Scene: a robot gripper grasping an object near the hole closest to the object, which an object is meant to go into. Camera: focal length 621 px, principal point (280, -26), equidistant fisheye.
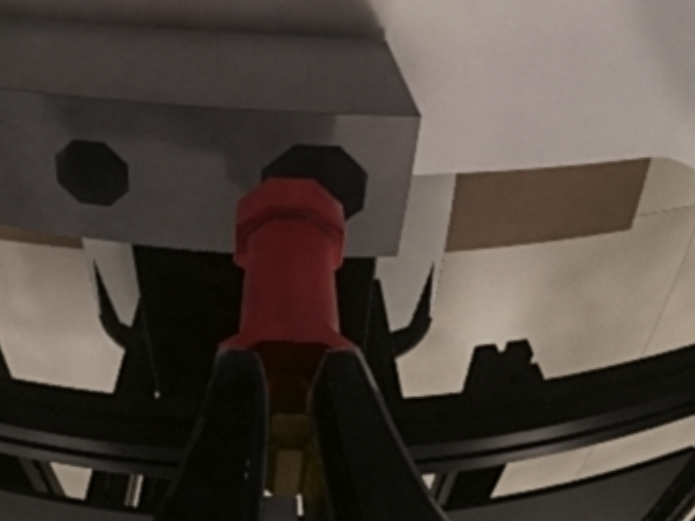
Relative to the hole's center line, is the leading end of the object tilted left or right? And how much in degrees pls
right, 0.7 degrees
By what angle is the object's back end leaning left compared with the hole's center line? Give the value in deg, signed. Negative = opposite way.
0.7
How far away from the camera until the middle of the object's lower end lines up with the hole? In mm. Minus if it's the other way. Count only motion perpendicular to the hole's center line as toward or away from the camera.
2
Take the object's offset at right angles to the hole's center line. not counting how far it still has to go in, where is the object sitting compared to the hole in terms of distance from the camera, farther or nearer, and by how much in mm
nearer, 2 mm
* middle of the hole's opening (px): (313, 190)
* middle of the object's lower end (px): (288, 217)
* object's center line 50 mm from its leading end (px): (287, 444)
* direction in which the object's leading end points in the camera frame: [0.01, -0.24, 0.97]
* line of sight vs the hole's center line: 33.7 degrees
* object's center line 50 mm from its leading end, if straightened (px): (292, 442)
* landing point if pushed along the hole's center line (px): (288, 183)
